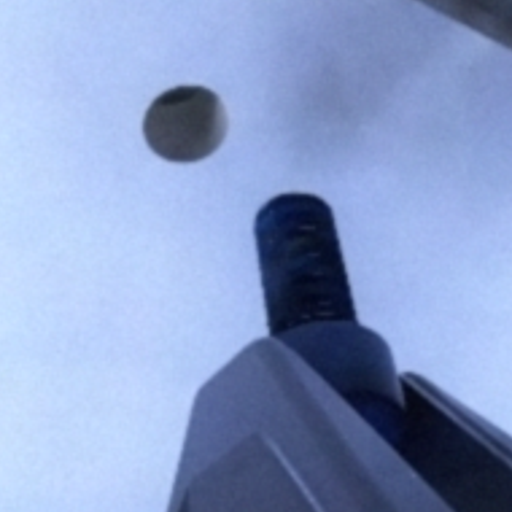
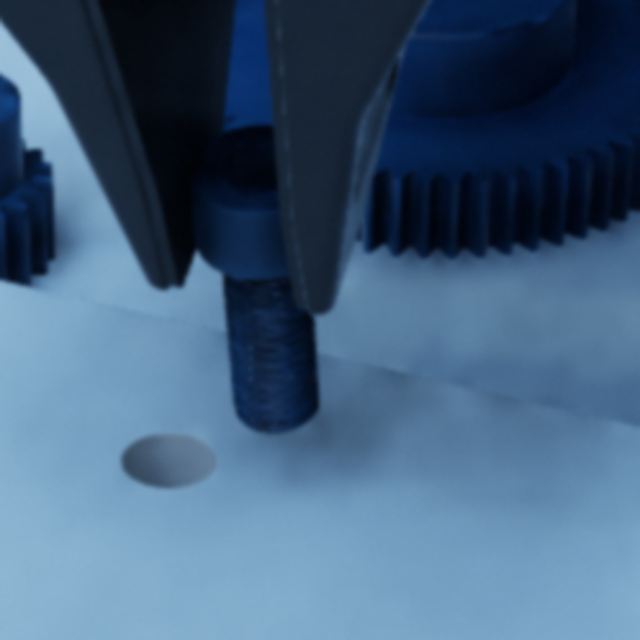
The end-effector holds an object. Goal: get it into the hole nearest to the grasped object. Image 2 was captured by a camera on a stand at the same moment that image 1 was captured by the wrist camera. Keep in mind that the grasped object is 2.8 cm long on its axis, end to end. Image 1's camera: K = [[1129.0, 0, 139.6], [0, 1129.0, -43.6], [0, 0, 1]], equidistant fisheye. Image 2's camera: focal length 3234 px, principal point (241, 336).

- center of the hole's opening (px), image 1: (187, 125)
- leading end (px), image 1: (292, 219)
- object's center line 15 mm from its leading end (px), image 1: (313, 326)
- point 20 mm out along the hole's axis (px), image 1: (218, 230)
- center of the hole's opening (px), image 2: (169, 459)
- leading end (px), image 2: (276, 403)
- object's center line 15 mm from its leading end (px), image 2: (267, 280)
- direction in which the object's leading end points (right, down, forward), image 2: [0.06, 0.75, 0.66]
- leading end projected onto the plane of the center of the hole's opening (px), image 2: (275, 490)
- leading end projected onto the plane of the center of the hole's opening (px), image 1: (272, 170)
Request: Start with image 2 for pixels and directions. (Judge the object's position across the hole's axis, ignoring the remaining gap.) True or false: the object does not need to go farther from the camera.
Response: False
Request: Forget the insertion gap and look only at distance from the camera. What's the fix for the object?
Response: Move it away from the camera.
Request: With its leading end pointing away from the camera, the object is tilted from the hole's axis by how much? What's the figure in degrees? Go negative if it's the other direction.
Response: +8
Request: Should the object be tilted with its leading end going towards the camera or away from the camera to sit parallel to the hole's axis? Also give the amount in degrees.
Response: 8° towards
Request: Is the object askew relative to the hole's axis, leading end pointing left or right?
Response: right
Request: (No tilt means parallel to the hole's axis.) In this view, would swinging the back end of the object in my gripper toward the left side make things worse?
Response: Yes
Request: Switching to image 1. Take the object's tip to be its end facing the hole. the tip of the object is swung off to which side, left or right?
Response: right
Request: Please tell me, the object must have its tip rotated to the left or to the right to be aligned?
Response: To the left.
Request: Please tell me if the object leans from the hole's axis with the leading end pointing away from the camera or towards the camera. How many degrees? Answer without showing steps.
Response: 6° towards
